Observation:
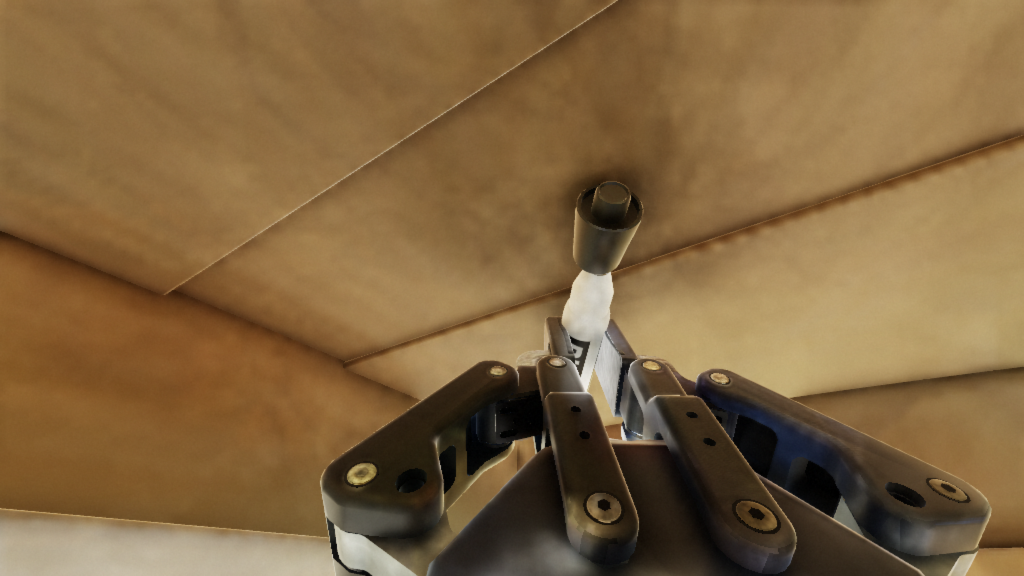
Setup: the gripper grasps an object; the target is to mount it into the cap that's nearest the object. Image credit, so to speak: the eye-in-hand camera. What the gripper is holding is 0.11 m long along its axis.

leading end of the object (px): (598, 267)
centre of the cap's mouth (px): (596, 256)
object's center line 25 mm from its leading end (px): (585, 317)
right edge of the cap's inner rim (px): (618, 261)
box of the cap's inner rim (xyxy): [573, 239, 618, 274]
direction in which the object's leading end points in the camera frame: [0.04, -0.71, -0.70]
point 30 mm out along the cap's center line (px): (583, 304)
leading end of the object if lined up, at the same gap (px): (594, 262)
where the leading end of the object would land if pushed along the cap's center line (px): (600, 261)

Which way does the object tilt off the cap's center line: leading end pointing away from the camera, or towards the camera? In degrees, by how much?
11 degrees away

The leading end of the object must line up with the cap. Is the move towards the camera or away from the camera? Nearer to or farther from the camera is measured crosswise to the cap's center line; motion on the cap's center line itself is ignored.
away

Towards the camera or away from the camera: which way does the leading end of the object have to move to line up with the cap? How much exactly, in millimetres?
2 mm away
